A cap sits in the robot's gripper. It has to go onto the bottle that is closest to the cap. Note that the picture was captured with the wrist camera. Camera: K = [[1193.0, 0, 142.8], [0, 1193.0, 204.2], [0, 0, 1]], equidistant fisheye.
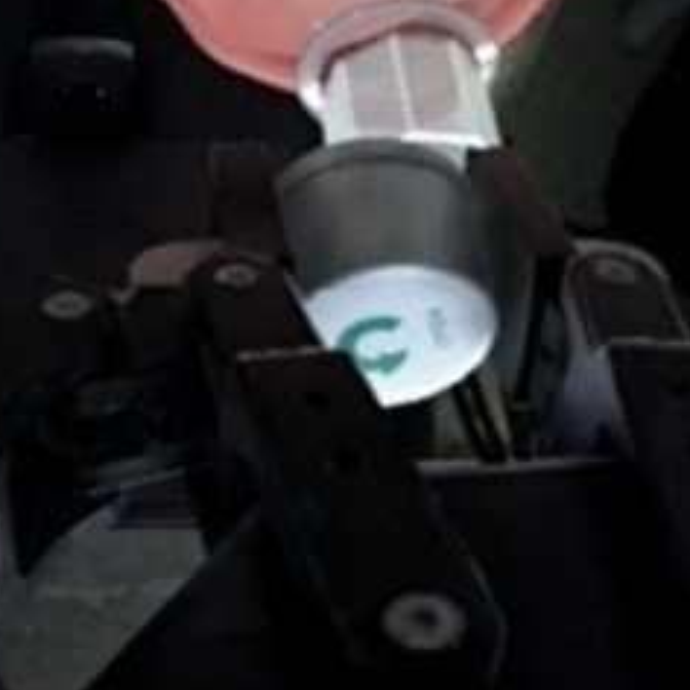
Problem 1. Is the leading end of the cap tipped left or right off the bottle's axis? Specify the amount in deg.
1° left
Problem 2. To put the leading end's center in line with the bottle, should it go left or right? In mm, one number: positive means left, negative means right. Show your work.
Leading end at (366, 215), bottle at (420, 186)
Gap along the axis ≈ 5.9 mm
Pushed straight on, it lands at (360, 183)
Its miss has a component of 58.0 px left
Scale that way ≈ 6.73 px/mm
Offset = 58.0 / 6.73 = 8.6 mm
=> -8.6
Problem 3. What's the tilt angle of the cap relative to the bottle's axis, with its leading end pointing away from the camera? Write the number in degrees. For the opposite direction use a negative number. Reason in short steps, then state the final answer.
If it were straight, the cap would be seen about 56° from end-on
It's seen about 47° from end-on
Its tail end leans 56 - 47 = 9° towards the camera, so its leading end points away from the camera
=> 9
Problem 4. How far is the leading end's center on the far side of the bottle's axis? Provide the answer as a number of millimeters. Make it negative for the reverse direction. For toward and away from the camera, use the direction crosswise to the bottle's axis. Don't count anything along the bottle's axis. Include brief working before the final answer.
Leading end at (366, 215), bottle at (420, 186)
Gap along the axis ≈ 5.9 mm
Pushed straight on, it lands at (360, 183)
Its miss has a component of 14.2 px towards the camera
Scale that way ≈ 3.91 px/mm
Offset = 14.2 / 3.91 = 3.6 mm
=> -3.6
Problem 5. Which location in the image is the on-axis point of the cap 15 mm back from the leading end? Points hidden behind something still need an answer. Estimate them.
(380, 295)
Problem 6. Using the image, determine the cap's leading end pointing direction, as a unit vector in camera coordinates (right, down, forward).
[0.00, -0.71, 0.71]
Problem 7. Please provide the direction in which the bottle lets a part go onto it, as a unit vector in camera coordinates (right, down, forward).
[-0.02, -0.81, 0.58]
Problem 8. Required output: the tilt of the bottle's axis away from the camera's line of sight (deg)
55
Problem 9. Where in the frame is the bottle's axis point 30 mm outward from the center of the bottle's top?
(453, 365)
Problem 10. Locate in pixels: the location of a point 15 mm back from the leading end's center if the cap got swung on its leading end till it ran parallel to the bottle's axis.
(380, 305)
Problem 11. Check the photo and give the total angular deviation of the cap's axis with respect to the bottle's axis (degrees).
10
